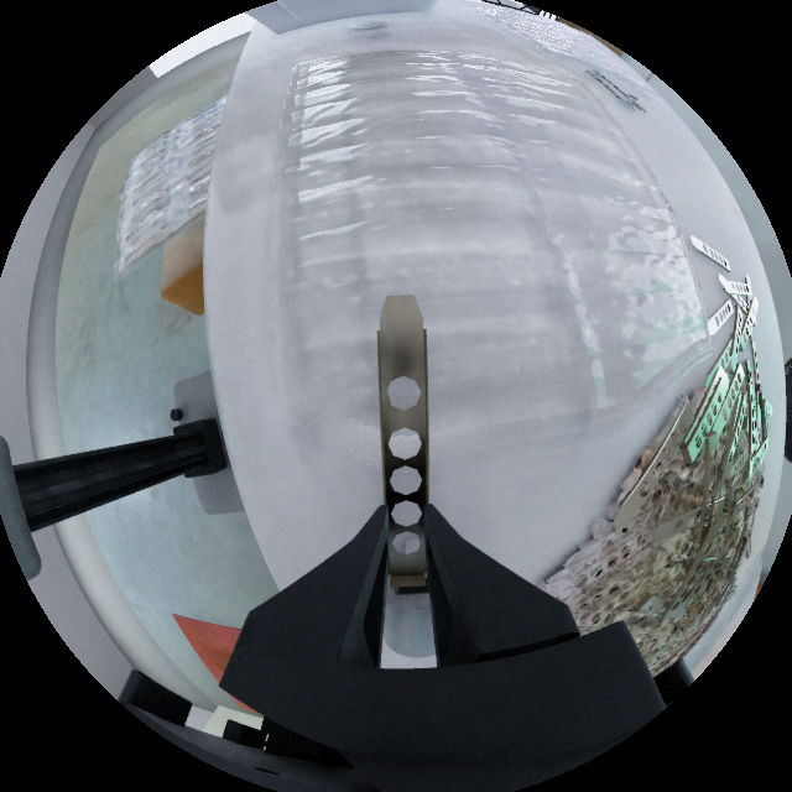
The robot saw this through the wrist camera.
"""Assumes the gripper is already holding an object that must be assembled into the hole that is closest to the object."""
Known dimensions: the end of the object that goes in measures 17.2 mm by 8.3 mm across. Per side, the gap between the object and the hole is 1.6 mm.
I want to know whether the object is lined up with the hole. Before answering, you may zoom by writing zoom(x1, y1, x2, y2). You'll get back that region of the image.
zoom(310, 440, 480, 610)
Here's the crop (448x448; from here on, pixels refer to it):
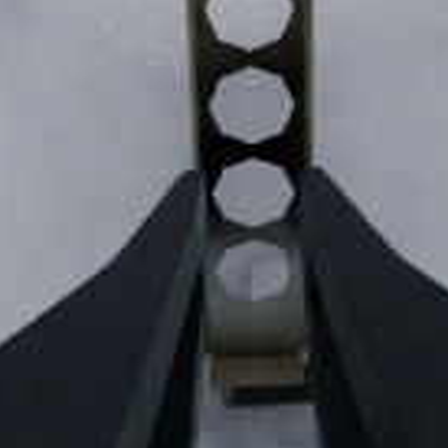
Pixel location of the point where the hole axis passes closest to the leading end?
(285, 358)
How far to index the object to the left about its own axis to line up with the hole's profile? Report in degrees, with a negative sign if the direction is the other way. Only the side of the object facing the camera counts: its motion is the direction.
-2
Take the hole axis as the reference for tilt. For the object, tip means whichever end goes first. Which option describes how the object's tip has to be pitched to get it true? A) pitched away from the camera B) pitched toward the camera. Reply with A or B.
B
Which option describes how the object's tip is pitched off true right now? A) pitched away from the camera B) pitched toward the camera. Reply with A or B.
A
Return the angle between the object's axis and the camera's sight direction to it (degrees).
45
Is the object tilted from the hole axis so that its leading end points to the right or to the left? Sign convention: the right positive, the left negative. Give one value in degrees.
-1
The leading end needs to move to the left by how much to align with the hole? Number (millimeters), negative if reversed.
-4.9
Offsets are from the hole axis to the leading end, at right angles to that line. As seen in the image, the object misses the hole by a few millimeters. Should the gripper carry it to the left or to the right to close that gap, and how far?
To the right, 4.9 mm
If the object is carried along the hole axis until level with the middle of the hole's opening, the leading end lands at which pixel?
(257, 394)
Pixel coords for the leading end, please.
(256, 369)
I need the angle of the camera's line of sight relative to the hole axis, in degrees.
51
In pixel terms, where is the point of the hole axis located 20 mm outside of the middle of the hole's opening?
(284, 292)
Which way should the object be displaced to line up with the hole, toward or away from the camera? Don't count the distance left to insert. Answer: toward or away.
away
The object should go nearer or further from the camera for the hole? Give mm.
Further, 3.1 mm.
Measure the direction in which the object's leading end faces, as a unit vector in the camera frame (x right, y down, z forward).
[0.03, 0.99, 0.13]
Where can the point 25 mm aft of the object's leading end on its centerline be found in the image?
(254, 258)
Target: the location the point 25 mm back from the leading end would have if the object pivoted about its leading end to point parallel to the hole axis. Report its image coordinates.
(253, 247)
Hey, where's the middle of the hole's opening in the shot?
(285, 383)
